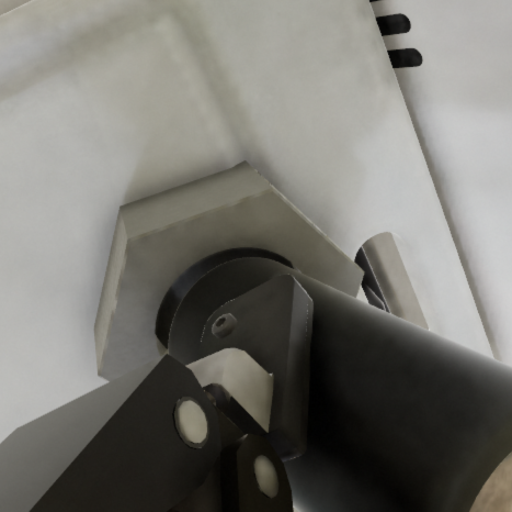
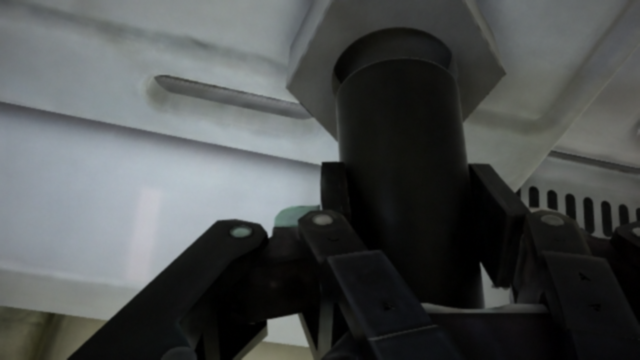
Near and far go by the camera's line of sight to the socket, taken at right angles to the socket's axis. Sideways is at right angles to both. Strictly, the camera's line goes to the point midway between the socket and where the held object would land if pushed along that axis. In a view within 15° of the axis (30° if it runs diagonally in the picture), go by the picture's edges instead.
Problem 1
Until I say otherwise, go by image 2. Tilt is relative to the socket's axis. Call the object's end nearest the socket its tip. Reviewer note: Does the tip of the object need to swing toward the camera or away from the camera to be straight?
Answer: The tip needs to swing 14° away from the camera.

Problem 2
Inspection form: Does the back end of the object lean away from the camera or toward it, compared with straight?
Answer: The back end leans 14° away from the camera.

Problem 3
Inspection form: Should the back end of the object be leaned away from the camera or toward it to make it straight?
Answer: The back end should be leaned 14° toward the camera.
